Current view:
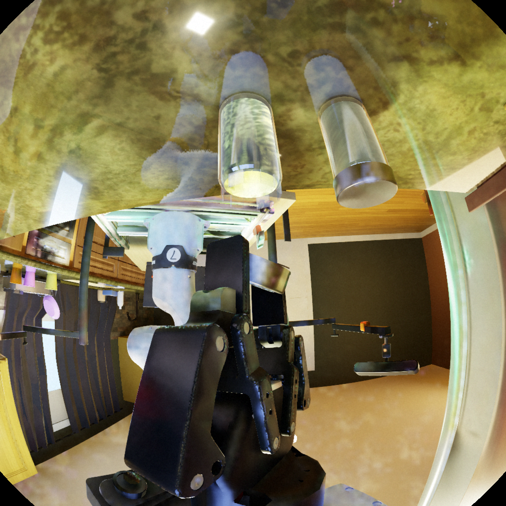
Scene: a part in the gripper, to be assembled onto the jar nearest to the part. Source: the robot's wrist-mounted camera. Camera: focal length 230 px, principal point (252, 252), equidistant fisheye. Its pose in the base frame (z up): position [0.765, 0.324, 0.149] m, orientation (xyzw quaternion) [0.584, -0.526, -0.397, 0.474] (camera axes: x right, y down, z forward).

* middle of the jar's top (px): (251, 197)
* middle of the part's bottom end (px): (253, 260)
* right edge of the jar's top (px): (281, 196)
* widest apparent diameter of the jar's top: 61 px
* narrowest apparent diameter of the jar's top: 28 px
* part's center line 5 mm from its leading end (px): (250, 268)
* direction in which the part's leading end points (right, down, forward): [0.34, -0.93, 0.15]
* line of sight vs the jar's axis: 63°

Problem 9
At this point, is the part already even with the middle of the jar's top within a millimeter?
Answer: no
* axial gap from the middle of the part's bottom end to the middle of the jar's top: 42 mm
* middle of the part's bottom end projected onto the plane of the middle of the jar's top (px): (251, 196)

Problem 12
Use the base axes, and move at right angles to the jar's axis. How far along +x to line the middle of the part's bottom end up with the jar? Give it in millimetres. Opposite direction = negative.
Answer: -2

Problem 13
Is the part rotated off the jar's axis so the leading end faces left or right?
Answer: right

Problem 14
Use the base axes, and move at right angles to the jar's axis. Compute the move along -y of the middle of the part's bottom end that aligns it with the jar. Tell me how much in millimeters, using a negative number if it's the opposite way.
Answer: 0

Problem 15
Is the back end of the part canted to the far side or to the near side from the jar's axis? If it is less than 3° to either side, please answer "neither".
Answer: far side

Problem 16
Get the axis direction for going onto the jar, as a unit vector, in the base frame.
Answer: [0.00, 0.00, -1.00]

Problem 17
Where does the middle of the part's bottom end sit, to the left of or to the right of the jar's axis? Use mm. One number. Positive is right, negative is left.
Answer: 0

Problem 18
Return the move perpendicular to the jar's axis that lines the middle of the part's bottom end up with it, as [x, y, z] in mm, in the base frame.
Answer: [-1.7, -0.2, 0.0]
